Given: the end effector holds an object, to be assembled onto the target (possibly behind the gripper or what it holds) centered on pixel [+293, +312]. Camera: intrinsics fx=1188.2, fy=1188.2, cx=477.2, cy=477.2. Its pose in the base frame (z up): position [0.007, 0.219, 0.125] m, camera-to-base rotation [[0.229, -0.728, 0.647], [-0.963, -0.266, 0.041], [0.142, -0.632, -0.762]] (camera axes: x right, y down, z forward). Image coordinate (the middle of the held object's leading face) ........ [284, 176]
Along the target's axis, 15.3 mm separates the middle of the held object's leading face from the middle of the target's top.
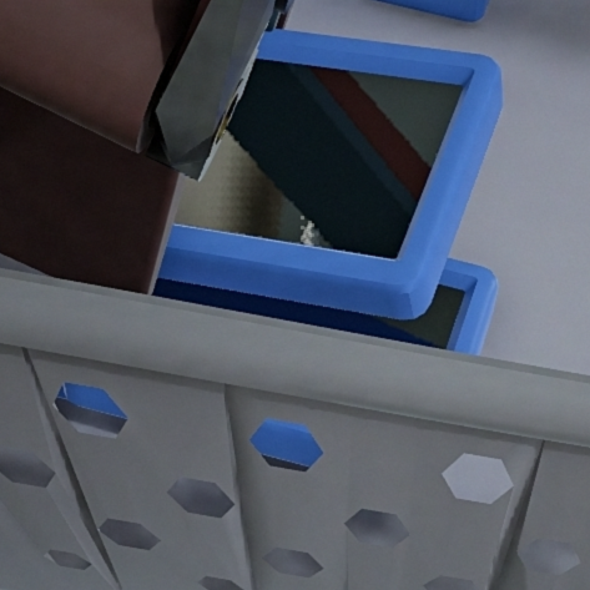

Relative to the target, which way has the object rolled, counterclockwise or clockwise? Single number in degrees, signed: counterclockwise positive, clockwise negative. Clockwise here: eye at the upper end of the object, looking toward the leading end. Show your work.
Across its leading end, its midline runs from [110, 149] to [469, 204]
Matched to the target, that would run from [108, 153] to [470, 199]
So it's rolled about 2° clockwise
So: -2

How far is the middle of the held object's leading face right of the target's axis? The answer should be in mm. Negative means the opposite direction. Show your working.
Leading end at [284, 176], target at [293, 312]
Gap along the axis ≈ 15.3 mm
Pushed straight on, it lands at [282, 262]
Its miss has a component of 12.3 px left
Scale that way ≈ 7.07 px/mm
Offset = 12.3 / 7.07 = 1.7 mm
So: -1.7

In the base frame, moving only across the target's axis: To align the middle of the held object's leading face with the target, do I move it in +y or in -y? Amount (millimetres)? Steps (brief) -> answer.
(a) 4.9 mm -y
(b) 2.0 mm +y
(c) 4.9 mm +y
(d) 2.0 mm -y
Move right ≈ 1.7 mm, along [0.31, -0.95, 0.00]
Move away from the camera ≈ -10.6 mm, along [0.95, 0.31, 0.00]
y: 1.7 × -0.95 + -10.6 × 0.31 = -4.9 mm
So: a

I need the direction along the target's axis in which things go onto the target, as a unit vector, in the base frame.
[0.00, 0.00, -1.00]

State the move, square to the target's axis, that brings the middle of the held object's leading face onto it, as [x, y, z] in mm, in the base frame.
[-9.5, -4.9, 0.0]

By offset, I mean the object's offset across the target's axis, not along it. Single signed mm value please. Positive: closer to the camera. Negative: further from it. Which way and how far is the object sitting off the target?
-10.6

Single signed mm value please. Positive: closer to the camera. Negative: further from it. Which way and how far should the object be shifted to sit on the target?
10.6

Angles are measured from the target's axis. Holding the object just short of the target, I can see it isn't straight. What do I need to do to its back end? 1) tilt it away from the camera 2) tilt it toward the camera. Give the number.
1

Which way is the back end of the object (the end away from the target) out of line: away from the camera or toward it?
Toward it

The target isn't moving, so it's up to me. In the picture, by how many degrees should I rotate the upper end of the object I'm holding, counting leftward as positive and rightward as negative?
-13°

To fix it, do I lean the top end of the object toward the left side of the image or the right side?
Right side

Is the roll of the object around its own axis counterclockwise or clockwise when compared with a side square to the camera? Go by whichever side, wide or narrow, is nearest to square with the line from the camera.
clockwise
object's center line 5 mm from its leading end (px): [275, 149]
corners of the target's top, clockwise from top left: [171, 182], [505, 271], [437, 468], [47, 360]
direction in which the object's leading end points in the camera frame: [0.08, 0.50, 0.86]
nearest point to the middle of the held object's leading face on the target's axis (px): [295, 226]
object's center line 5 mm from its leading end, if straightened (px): [284, 145]
